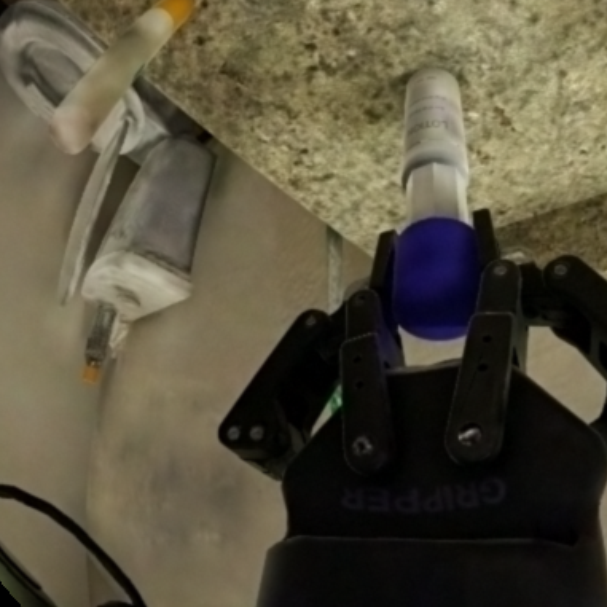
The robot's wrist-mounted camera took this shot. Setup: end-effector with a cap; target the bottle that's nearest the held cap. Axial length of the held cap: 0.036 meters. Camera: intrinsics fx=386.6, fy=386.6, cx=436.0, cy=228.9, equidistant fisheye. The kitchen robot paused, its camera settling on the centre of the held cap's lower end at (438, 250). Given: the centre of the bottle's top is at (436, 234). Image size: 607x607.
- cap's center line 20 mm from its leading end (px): (439, 287)
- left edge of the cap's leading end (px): (395, 251)
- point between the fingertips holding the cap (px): (439, 236)
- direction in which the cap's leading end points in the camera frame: [-0.02, -0.68, 0.73]
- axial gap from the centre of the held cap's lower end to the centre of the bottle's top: 17 mm
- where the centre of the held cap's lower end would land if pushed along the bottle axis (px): (437, 216)
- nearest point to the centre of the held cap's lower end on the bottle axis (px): (437, 267)
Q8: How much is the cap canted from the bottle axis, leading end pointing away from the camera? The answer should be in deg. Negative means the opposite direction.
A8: 13
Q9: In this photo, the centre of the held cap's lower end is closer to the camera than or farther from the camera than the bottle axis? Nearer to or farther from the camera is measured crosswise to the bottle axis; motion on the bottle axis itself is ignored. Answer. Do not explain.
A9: closer
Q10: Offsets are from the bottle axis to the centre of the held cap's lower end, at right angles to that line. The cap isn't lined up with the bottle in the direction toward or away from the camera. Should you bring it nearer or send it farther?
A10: Farther
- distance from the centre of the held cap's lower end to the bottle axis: 15 mm
